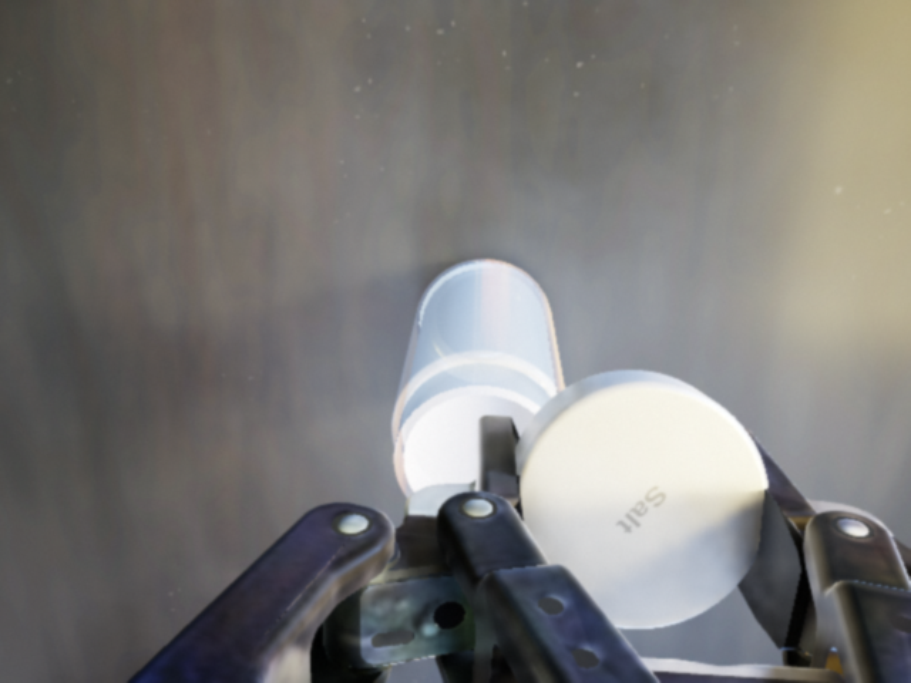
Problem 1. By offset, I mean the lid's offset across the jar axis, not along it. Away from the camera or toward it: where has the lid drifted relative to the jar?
Toward it

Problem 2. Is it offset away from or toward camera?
Toward

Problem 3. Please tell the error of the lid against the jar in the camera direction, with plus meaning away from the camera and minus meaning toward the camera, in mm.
-8.8 mm

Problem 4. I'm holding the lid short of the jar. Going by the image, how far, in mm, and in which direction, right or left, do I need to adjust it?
29.1 mm, left

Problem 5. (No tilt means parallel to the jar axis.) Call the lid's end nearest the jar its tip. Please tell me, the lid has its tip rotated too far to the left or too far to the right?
Too far to the left.

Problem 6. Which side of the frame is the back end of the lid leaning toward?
Right

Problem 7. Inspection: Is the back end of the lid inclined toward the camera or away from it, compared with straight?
The back end is inclined 16° toward the camera.

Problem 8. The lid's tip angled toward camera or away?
away
